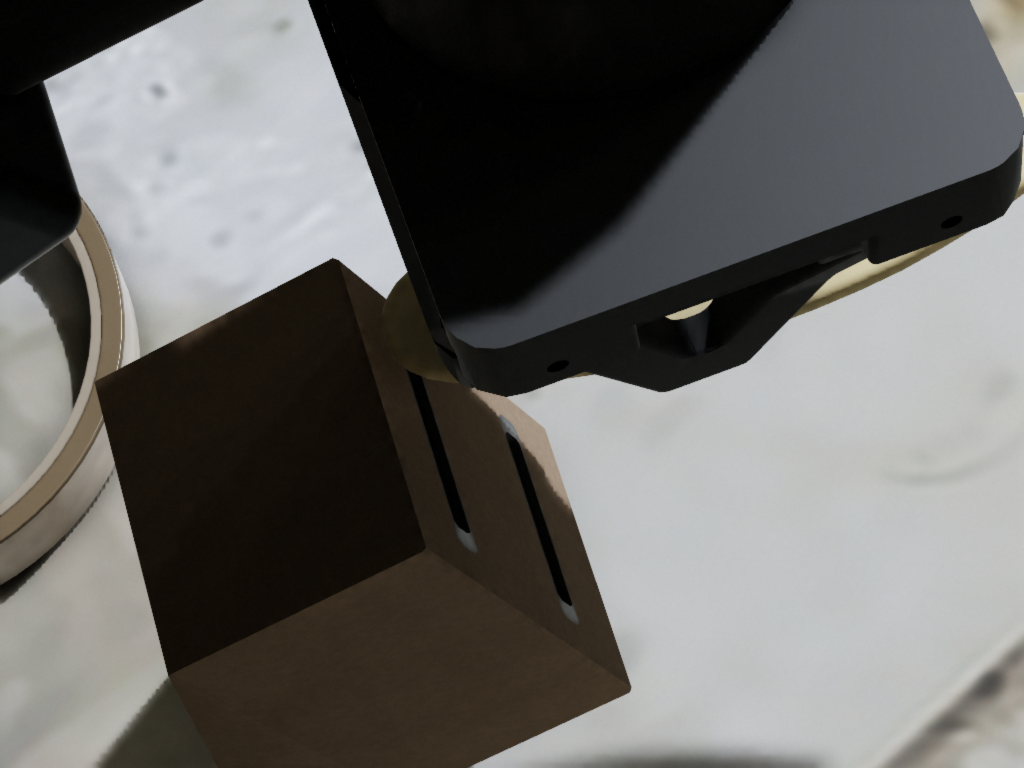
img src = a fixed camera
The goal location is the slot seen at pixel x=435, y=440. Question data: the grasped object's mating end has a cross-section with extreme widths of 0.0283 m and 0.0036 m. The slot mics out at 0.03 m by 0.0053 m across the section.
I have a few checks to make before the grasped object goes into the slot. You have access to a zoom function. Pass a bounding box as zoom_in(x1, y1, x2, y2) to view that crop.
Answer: zoom_in(90, 0, 670, 580)
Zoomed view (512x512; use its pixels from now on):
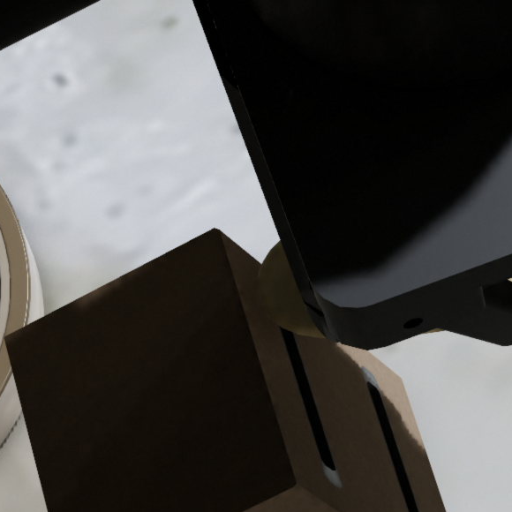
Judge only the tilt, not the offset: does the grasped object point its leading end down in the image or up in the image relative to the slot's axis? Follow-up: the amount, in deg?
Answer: 9° up
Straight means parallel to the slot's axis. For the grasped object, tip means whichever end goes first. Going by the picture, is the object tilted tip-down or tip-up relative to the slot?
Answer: tip-up
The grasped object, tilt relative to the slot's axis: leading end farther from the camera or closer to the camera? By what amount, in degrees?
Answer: 19° closer
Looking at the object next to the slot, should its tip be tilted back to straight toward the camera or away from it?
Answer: Its tip should be tilted back away from the camera.
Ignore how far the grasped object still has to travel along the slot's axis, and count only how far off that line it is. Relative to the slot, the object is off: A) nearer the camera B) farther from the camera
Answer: A
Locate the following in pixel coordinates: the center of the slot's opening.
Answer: (304, 388)
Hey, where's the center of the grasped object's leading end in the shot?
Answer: (261, 299)
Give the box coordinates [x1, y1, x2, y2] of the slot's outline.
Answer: [273, 305, 337, 473]
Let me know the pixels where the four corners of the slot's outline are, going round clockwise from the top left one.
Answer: (273, 305), (288, 317), (337, 473), (322, 463)
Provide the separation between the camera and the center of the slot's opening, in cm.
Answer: 43.0 cm
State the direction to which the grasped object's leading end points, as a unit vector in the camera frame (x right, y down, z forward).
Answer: [-0.95, 0.31, -0.08]
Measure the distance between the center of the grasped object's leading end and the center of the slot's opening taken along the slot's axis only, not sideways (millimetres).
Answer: 2.7
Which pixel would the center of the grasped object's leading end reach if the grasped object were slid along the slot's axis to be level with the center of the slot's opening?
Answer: (247, 306)
